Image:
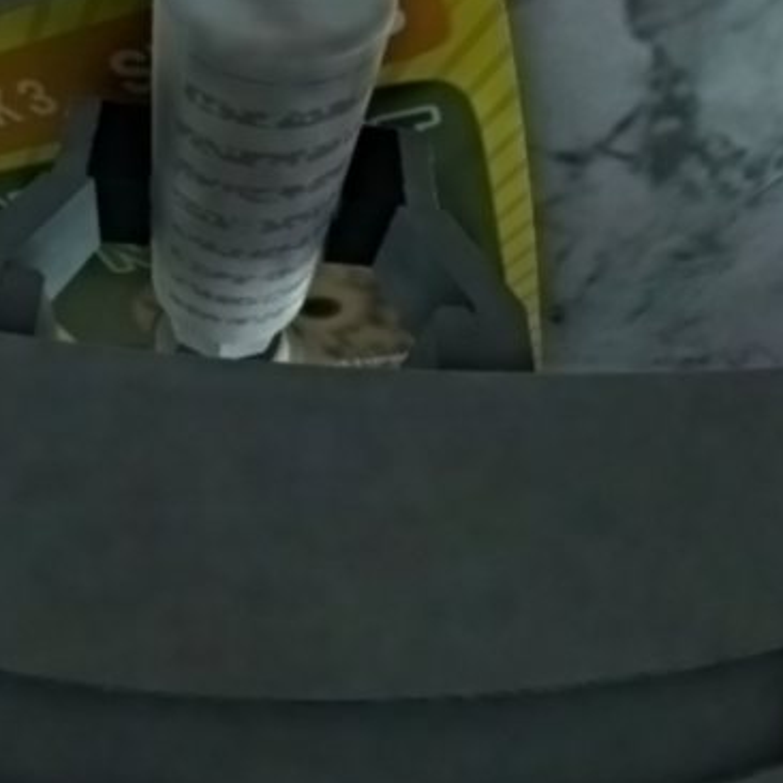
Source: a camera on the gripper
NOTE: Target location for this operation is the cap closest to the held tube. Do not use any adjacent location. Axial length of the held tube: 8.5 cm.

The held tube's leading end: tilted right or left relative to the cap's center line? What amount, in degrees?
13° left
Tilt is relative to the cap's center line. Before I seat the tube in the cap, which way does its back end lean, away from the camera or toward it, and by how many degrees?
Toward the camera, by 9 degrees.
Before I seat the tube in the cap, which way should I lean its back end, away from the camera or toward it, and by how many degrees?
Away from the camera, by 9 degrees.
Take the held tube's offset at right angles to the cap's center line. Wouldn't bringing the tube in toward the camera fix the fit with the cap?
No
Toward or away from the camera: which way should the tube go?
Away from the camera
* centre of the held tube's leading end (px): (225, 308)
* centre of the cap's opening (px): (213, 333)
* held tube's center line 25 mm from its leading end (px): (235, 242)
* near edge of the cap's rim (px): (232, 383)
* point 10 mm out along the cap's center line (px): (203, 309)
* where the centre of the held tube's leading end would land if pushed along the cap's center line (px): (234, 332)
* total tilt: 15°
